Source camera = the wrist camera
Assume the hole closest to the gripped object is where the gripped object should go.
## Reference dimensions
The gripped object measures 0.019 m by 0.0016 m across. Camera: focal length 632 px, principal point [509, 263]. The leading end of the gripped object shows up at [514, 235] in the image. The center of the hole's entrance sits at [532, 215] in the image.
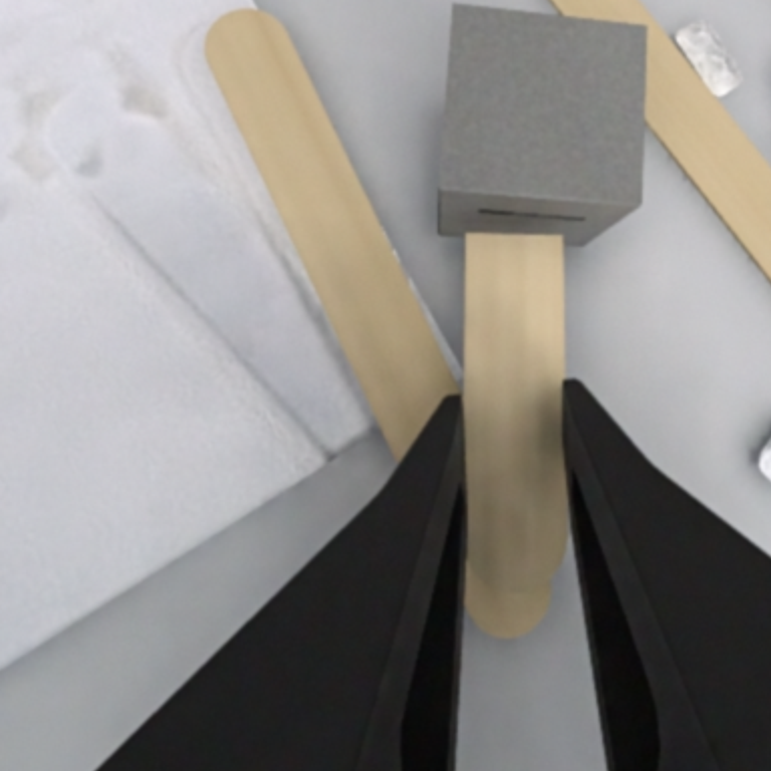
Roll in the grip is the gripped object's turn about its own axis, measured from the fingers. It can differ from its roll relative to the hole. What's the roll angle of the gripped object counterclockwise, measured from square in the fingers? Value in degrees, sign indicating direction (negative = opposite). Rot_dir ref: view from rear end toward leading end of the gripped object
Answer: -7
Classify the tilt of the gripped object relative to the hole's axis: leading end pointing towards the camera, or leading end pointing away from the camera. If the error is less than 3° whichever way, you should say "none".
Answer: none
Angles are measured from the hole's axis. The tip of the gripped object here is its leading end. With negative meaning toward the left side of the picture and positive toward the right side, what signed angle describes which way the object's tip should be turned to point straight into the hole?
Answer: +4°
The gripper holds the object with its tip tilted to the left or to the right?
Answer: The tip is tilted to the left.
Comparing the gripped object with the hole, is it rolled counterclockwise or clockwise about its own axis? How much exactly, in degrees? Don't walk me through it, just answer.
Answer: clockwise, 1°
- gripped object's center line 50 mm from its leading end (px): [515, 503]
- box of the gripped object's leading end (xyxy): [465, 233, 562, 237]
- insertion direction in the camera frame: [0.06, -0.99, 0.14]
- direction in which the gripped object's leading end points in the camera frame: [0.00, -0.98, 0.17]
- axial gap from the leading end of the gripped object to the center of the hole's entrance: 3.6 mm
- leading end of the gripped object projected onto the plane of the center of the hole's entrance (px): [515, 217]
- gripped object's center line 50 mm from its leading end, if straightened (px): [498, 501]
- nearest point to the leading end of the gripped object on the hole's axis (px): [531, 233]
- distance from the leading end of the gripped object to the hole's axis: 4.2 mm
